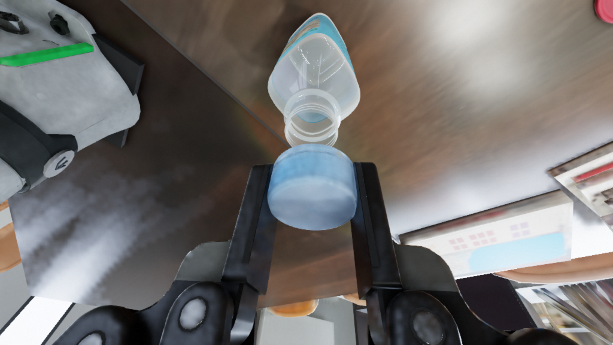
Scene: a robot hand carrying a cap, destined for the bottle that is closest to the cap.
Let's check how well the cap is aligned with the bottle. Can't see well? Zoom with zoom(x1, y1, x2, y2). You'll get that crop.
zoom(260, 50, 440, 230)
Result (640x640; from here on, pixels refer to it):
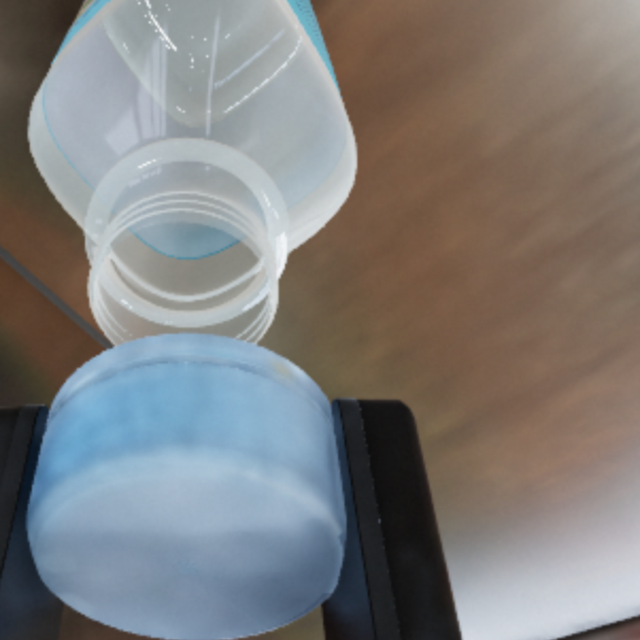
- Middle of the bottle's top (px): (182, 302)
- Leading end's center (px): (191, 444)
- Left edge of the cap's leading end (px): (48, 435)
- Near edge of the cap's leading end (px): (199, 329)
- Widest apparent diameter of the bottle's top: 189 px
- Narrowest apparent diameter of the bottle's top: 158 px
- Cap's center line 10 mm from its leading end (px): (187, 519)
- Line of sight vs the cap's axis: 47 degrees
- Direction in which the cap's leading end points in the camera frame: [0.06, -0.72, 0.69]
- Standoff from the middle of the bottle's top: 30.3 mm
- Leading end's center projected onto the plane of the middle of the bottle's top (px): (198, 286)
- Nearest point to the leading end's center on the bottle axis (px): (170, 459)
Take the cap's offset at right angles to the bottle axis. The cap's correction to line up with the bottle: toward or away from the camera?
Away
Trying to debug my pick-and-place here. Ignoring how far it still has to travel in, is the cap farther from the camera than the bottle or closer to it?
Closer
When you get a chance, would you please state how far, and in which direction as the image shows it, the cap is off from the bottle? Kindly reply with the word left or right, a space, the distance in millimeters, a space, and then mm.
right 2.1 mm
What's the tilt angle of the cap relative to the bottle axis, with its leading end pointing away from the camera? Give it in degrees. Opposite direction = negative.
-1
